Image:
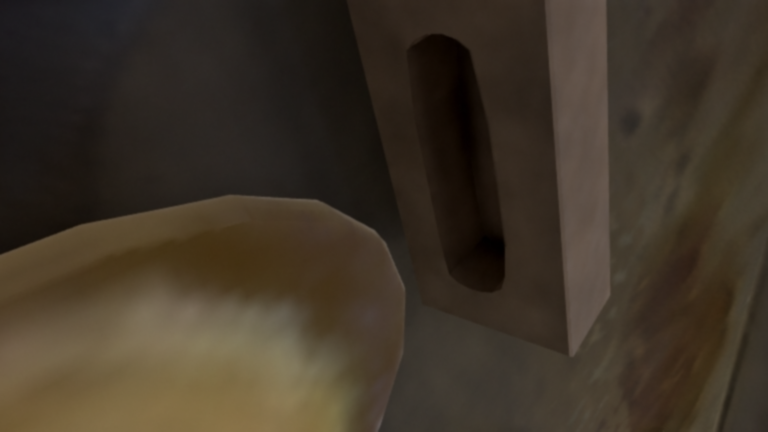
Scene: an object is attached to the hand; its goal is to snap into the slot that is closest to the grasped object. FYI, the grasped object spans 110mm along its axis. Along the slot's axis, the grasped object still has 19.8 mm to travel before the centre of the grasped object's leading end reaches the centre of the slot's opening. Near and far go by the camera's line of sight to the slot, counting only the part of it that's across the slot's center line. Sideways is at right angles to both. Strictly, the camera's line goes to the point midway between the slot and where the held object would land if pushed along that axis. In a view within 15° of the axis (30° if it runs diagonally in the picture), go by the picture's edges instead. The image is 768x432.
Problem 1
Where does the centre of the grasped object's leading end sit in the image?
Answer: (385, 256)
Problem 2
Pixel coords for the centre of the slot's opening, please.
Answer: (459, 180)
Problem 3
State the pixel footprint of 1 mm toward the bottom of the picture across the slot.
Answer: 6.8
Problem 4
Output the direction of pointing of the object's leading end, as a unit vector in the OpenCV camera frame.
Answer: [0.66, -0.62, 0.43]
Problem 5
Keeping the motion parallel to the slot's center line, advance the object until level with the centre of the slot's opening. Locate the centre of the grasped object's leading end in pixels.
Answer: (468, 176)
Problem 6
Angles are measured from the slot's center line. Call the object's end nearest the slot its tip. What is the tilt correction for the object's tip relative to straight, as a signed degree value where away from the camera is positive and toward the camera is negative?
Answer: +10.8°
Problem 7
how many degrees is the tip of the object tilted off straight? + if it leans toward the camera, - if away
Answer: +10.8°
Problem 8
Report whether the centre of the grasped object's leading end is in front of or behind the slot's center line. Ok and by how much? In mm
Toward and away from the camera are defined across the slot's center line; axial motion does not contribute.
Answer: 1.7 mm in front
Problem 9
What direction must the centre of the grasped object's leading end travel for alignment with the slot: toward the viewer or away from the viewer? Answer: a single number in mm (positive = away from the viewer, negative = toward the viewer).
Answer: 1.7
